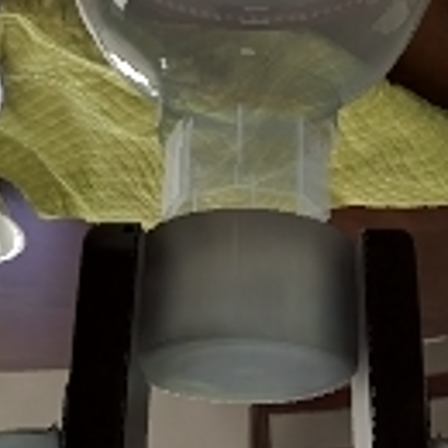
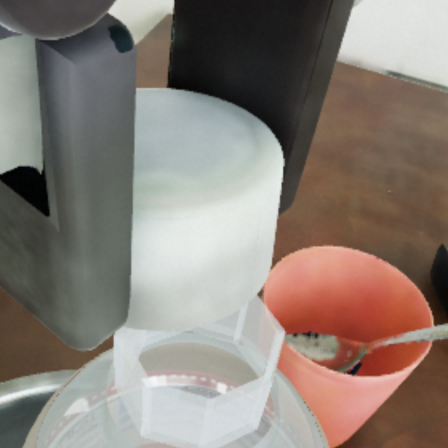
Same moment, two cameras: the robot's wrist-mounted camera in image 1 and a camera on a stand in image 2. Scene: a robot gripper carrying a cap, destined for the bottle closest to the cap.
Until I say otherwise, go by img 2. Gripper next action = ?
Swing the cap's tail end 4° right and 3° to the near side, pivoting on its leading end. Shift the cap 7 mm right and 6 mm to the near side. Then guide it straight on.
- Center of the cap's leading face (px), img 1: (246, 258)
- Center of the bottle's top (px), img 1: (245, 218)
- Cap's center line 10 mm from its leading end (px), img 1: (244, 326)
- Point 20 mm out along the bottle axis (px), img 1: (242, 349)
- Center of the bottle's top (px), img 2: (202, 334)
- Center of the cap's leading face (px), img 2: (162, 251)
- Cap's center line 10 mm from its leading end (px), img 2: (161, 189)
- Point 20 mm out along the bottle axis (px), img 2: (218, 228)
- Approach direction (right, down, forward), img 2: [-0.15, 0.65, 0.74]
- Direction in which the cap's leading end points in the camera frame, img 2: [-0.09, 0.70, 0.71]
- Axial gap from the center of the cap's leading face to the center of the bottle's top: 10 mm
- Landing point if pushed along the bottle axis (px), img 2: (159, 298)
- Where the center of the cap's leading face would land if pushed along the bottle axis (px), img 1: (247, 193)
